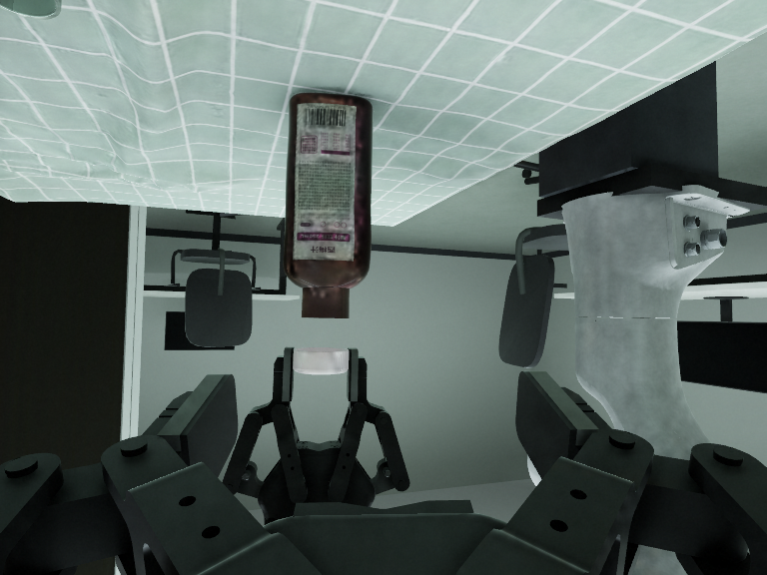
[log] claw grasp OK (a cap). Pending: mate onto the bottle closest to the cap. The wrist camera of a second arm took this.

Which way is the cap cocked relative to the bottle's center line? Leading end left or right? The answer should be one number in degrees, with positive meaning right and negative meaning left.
0
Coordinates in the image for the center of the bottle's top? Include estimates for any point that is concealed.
[325, 318]
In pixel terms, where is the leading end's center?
[321, 349]
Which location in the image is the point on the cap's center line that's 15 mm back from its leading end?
[320, 369]
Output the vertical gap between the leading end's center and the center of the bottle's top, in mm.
23 mm
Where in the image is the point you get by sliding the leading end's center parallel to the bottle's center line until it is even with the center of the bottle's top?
[322, 317]
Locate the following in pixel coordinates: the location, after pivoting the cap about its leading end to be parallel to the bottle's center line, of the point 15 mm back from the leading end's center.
[320, 369]
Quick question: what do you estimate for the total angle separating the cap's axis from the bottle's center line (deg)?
0°
